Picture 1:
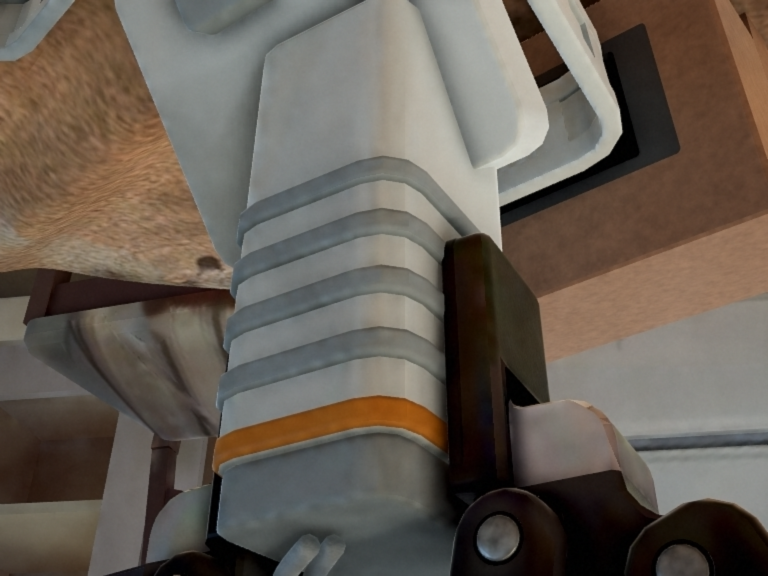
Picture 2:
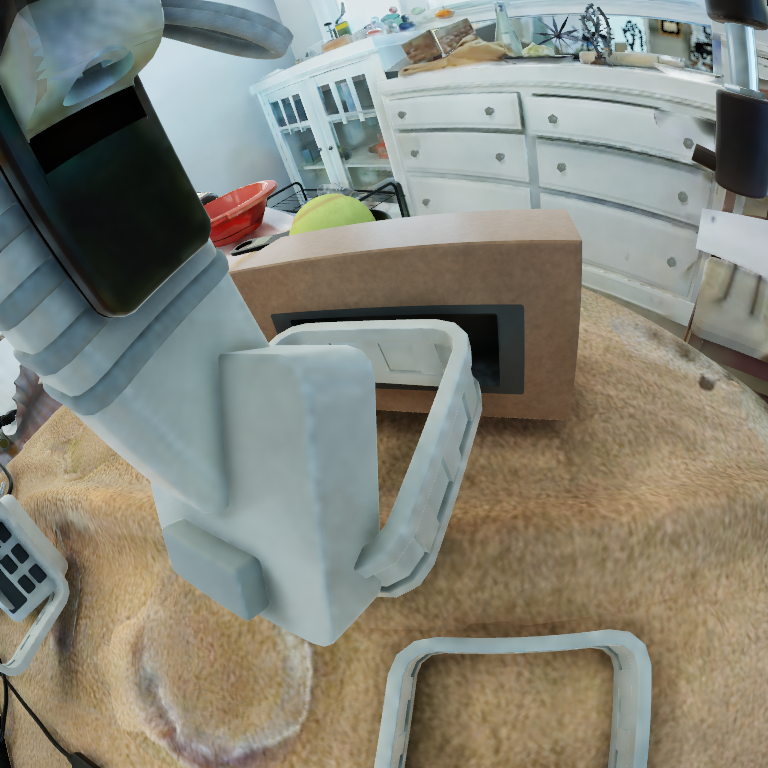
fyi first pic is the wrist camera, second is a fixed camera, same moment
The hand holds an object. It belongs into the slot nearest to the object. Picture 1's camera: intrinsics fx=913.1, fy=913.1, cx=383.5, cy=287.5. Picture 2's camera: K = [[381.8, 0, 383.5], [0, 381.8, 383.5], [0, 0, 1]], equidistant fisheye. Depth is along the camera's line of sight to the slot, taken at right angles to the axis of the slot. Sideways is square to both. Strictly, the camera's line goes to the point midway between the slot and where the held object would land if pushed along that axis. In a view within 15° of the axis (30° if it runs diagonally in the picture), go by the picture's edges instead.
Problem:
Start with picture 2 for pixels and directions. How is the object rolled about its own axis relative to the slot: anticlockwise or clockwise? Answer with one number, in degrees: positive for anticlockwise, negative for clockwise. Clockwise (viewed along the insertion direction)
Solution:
4
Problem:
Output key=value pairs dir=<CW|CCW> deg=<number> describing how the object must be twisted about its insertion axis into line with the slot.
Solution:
dir=CW deg=4
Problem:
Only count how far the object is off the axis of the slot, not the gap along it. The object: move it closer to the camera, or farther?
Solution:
Farther
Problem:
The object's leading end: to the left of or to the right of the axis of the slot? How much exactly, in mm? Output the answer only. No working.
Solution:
4.1 mm left
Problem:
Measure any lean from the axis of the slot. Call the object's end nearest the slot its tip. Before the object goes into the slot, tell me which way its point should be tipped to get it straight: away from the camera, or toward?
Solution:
Away
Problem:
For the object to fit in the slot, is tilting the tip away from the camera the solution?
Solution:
Yes
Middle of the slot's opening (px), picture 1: [480, 168]
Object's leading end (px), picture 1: [479, 172]
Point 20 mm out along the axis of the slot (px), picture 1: [436, 137]
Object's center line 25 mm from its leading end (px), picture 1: [428, 110]
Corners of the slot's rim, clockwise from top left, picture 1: [353, 179], [612, 50], [640, 155], [364, 273]
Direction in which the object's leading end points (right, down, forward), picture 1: [0.53, 0.46, 0.71]
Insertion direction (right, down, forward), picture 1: [0.60, 0.27, 0.76]
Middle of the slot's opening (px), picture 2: [390, 350]
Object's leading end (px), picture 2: [378, 349]
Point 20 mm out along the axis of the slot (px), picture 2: [371, 384]
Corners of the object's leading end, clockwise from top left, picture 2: [295, 322], [453, 317], [469, 379], [325, 372]
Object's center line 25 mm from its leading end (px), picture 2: [348, 404]
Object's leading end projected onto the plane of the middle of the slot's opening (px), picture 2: [383, 341]
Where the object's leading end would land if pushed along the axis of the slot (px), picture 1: [490, 179]
